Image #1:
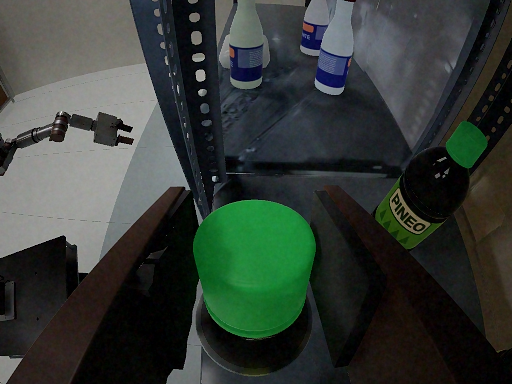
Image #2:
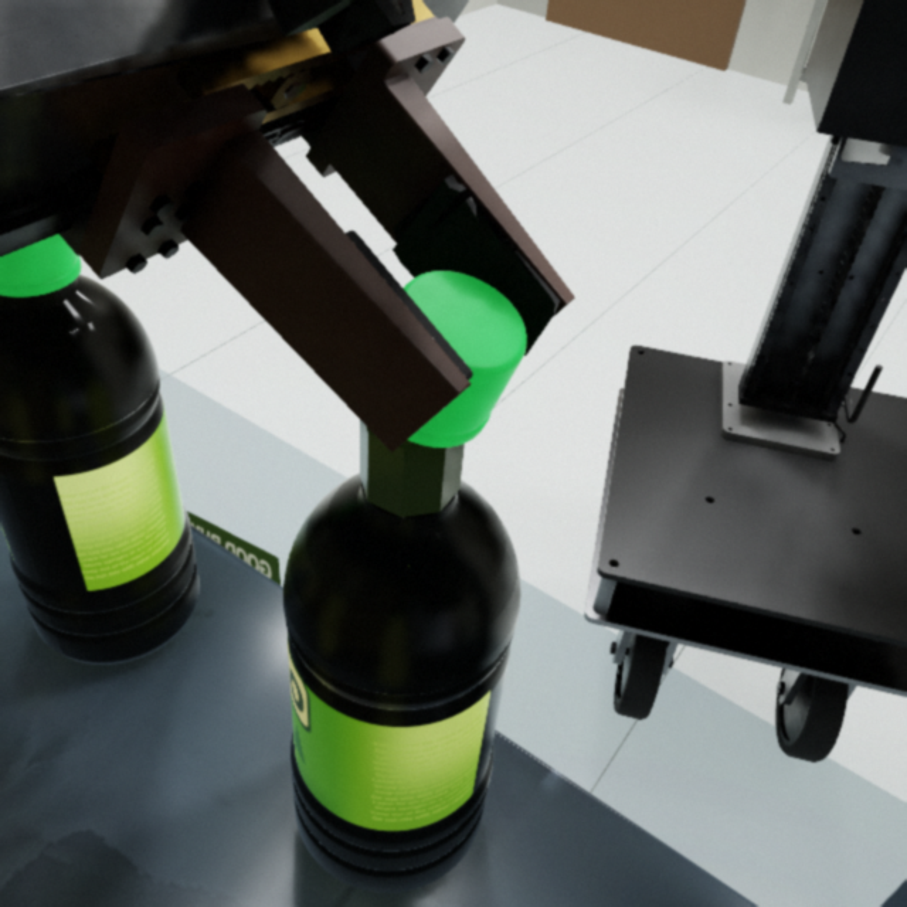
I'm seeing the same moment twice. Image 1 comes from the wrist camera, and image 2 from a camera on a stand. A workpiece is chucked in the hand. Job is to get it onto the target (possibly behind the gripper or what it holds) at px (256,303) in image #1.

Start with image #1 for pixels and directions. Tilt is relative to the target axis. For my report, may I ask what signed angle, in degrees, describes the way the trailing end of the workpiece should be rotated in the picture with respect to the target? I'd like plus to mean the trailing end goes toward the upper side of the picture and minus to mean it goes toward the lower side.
-19°
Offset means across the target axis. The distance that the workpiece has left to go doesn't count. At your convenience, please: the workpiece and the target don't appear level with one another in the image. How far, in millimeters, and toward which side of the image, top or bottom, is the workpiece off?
Toward the top, 2.3 mm
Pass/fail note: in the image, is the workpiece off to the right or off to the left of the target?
Off to the left
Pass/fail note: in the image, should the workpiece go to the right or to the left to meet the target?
To the right
